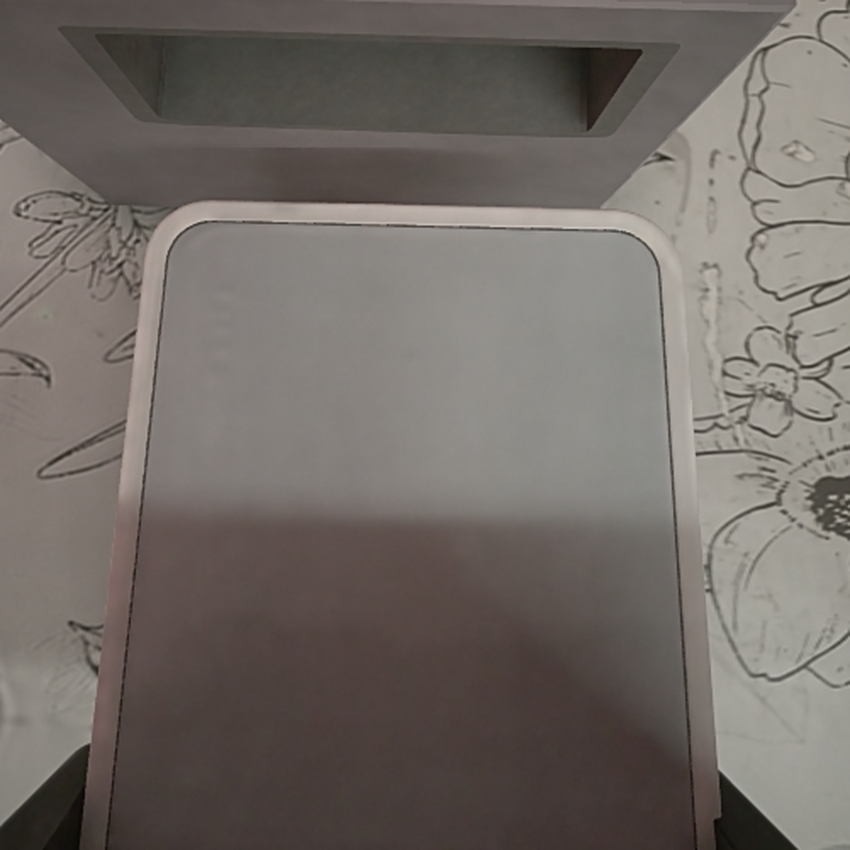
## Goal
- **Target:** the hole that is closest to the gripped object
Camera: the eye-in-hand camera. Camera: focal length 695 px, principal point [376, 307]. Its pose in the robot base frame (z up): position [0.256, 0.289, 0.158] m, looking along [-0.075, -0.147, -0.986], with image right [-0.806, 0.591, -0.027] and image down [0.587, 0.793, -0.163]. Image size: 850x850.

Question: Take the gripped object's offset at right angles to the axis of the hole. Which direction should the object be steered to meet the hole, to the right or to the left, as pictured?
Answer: It should be steered to the left.

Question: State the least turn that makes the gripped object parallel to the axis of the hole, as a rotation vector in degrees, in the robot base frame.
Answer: [-3, 3, -1]

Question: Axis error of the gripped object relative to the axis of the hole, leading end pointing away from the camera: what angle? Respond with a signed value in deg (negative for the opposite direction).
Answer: +4

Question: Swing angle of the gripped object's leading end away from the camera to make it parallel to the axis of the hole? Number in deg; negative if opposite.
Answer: -4

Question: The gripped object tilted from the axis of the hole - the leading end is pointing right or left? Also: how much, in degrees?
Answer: left, 1°

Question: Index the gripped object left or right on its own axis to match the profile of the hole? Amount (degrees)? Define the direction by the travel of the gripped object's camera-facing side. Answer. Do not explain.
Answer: 0°

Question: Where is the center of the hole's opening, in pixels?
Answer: [368, 89]

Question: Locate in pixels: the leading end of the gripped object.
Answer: [409, 232]

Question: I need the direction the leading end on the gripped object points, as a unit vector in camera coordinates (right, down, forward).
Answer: [0.03, -0.97, 0.23]

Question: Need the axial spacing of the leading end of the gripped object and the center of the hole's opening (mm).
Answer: 21.4 mm

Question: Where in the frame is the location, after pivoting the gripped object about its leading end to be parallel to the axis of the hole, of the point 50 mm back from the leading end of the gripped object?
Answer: [395, 604]

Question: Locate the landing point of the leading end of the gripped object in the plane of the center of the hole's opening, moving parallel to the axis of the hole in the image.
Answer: [415, 90]

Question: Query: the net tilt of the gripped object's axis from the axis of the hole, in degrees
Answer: 4°
